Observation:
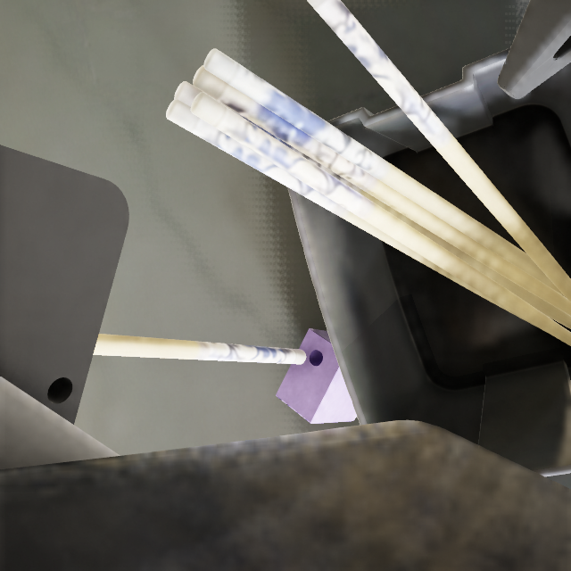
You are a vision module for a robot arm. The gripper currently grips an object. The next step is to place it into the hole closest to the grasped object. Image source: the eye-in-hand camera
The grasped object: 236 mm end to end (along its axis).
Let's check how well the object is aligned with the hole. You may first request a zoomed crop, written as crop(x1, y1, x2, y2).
crop(270, 320, 370, 420)
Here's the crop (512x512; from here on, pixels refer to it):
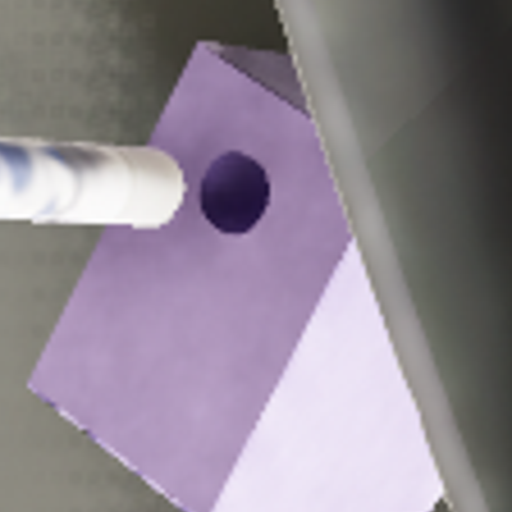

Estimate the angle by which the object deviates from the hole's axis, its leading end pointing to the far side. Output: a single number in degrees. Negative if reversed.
-1

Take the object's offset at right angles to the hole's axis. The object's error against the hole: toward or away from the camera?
Away

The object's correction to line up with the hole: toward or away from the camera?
Toward

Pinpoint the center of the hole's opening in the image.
(234, 193)

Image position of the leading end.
(157, 187)

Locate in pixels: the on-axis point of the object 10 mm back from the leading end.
(98, 183)

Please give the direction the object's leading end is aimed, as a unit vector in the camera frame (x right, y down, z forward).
[0.59, 0.13, 0.80]

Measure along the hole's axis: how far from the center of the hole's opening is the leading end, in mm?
2.4 mm

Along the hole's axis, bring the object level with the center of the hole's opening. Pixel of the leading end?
(171, 188)
